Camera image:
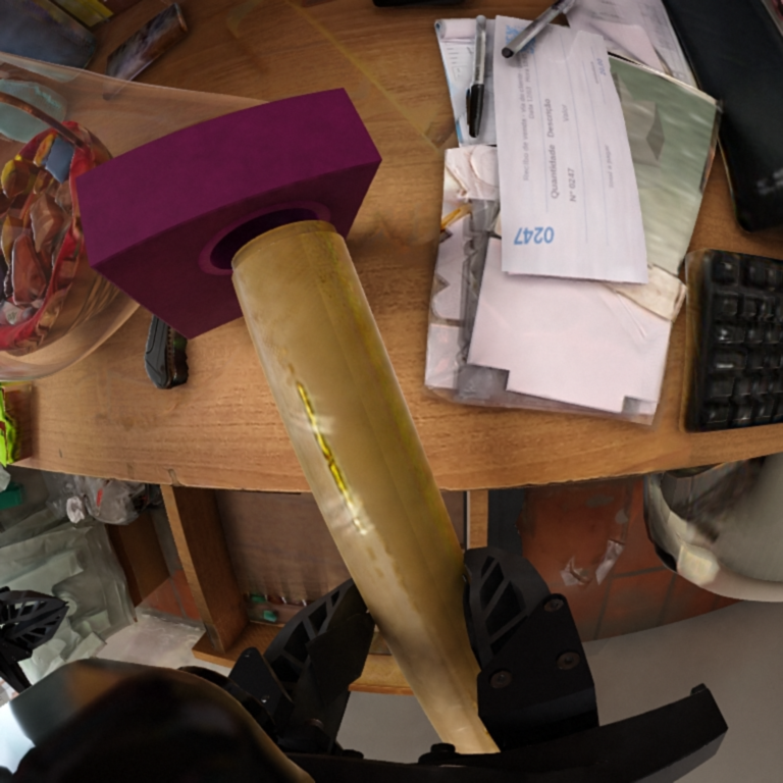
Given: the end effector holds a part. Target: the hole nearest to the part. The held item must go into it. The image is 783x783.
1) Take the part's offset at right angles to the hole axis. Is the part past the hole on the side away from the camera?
No

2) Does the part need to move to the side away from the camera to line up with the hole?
Yes

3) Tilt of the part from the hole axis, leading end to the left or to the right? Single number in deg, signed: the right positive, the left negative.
2.6

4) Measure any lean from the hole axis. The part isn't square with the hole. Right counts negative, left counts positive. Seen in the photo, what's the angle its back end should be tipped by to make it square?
-2.6°
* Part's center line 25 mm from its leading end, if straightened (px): (308, 309)
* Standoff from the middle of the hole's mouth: 8.3 mm
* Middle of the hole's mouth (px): (265, 240)
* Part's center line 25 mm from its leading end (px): (305, 310)
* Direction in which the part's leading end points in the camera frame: [-0.36, -0.93, -0.06]
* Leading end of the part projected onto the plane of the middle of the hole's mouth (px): (276, 229)
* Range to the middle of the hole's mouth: 15.6 cm
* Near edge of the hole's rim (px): (255, 217)
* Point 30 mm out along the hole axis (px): (292, 309)

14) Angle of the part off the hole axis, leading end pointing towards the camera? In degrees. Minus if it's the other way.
-0.9
